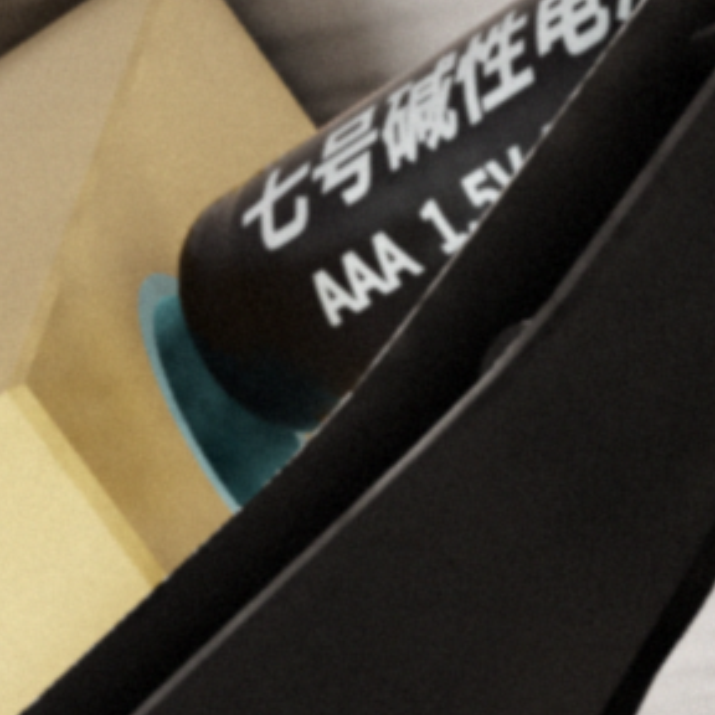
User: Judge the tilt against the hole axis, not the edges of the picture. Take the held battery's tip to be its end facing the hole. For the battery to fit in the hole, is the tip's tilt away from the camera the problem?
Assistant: Yes
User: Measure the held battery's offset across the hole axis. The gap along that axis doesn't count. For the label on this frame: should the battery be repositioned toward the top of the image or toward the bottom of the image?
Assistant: Bottom
